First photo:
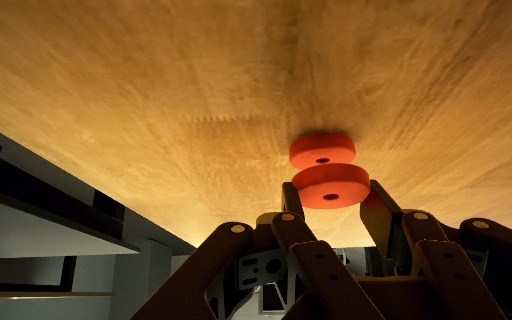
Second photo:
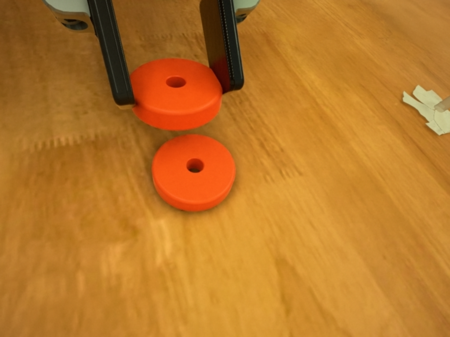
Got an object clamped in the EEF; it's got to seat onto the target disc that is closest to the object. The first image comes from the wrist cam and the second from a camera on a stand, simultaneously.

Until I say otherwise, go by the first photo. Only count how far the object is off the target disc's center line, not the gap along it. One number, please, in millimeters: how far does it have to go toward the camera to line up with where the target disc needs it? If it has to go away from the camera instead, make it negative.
-21.9 mm

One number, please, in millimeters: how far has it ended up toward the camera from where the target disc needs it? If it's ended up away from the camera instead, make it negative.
+21.9 mm

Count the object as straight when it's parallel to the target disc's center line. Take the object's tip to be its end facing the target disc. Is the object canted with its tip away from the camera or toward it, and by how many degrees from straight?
Tip away from the camera, 6°

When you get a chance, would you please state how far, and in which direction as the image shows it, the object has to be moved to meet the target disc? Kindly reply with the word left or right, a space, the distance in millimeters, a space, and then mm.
left 2.2 mm
